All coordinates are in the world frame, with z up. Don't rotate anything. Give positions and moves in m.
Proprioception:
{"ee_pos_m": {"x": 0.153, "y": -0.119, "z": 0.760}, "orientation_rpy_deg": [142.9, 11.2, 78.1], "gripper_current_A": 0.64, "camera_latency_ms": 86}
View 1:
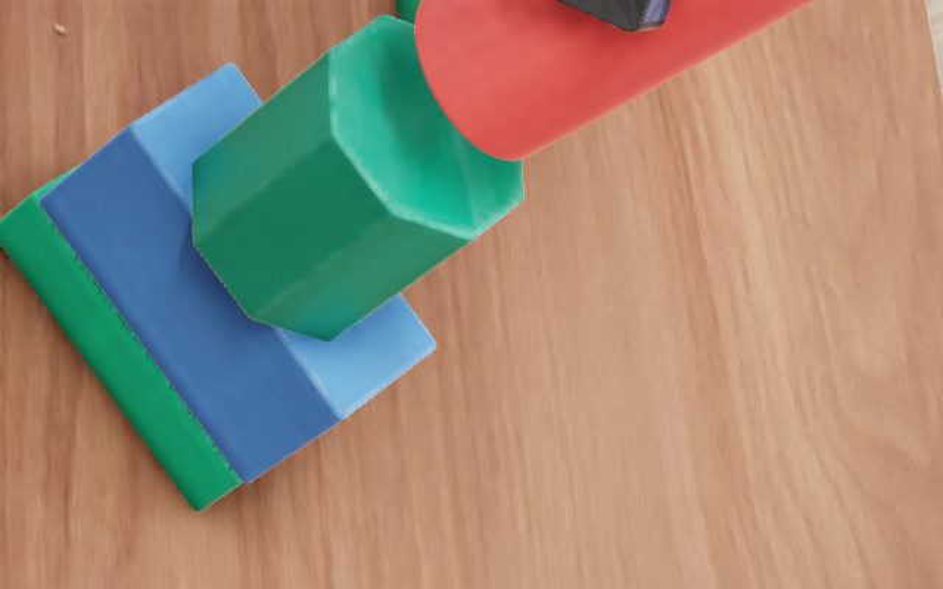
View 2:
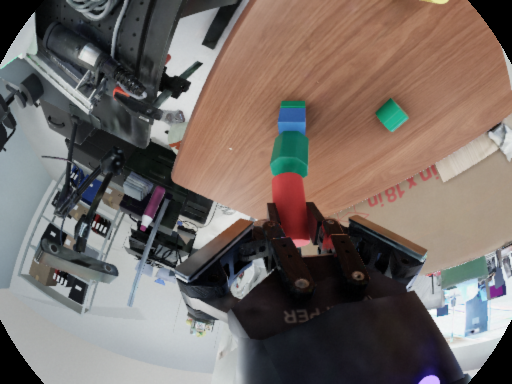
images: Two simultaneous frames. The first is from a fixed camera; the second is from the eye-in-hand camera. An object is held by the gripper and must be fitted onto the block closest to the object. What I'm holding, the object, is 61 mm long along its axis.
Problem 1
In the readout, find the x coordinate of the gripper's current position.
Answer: 0.153
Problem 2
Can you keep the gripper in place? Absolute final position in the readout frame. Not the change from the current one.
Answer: {"x": 0.153, "y": -0.119, "z": 0.760}
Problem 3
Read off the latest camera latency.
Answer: 86 ms
